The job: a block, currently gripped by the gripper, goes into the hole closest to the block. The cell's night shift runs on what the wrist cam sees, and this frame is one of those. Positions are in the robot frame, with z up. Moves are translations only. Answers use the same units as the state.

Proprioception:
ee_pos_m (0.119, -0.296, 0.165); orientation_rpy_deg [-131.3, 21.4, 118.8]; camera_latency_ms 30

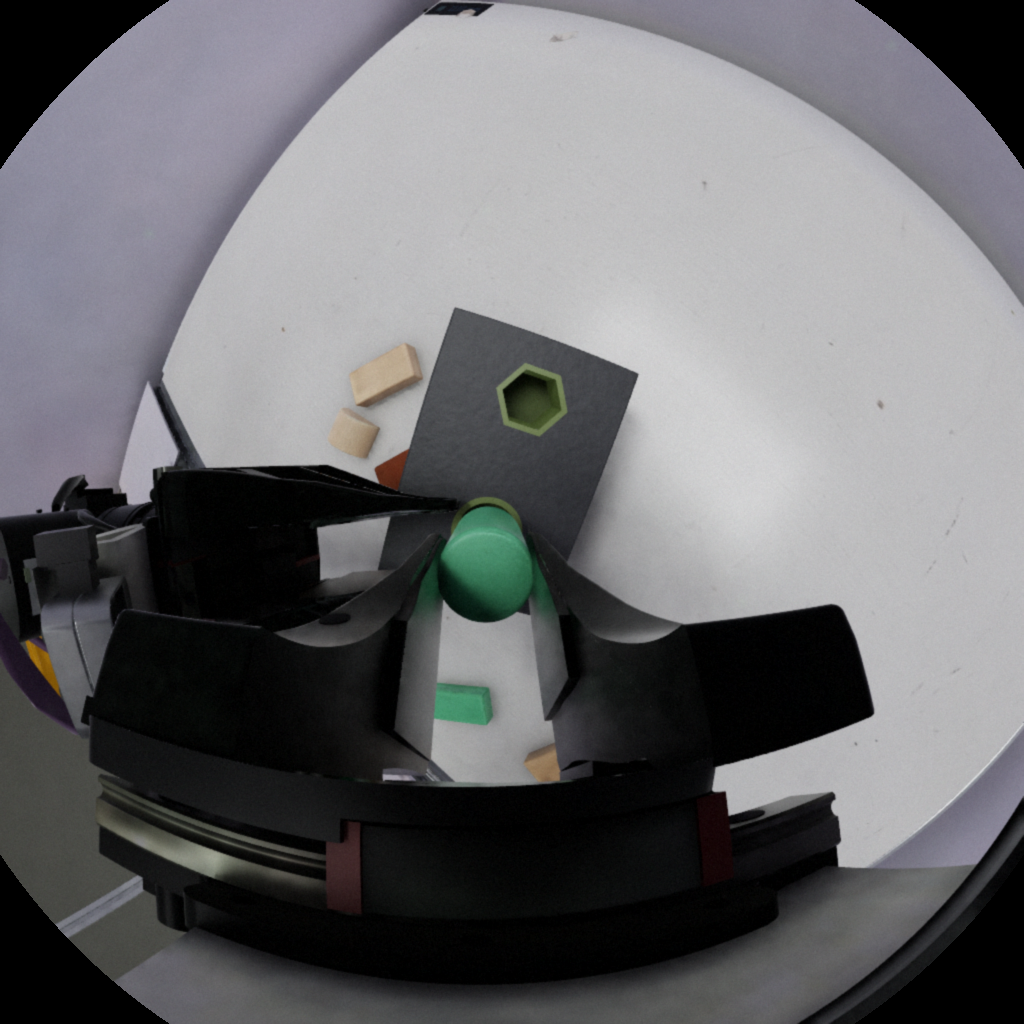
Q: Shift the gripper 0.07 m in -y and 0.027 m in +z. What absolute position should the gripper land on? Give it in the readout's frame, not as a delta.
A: (0.119, -0.366, 0.192)
